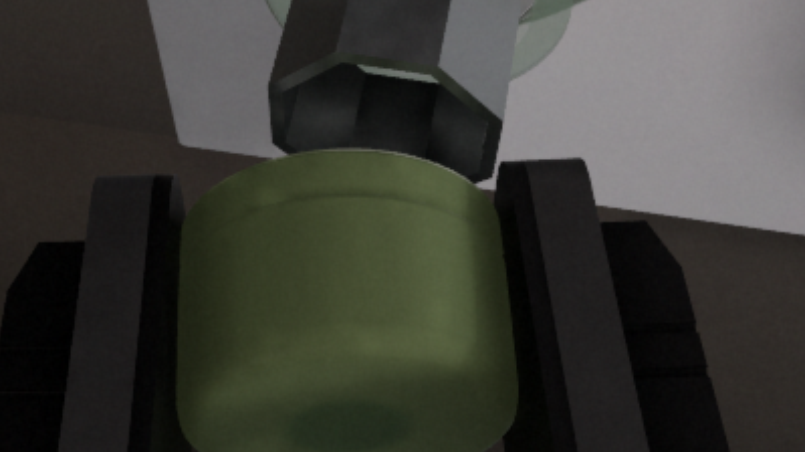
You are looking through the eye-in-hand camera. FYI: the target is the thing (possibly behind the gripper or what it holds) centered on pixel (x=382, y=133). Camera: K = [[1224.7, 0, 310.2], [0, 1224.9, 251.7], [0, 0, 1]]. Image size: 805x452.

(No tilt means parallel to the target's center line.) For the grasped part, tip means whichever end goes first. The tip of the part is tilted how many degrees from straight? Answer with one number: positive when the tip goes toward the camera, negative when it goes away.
-4°
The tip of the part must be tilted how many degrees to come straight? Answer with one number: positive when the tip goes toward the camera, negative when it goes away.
+4°
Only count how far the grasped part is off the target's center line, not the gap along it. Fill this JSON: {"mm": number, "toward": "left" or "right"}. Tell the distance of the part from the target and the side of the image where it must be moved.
{"mm": 1.6, "toward": "right"}
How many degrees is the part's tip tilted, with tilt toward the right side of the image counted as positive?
-13°
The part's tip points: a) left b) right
a
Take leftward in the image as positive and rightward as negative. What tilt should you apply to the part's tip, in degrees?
-13°
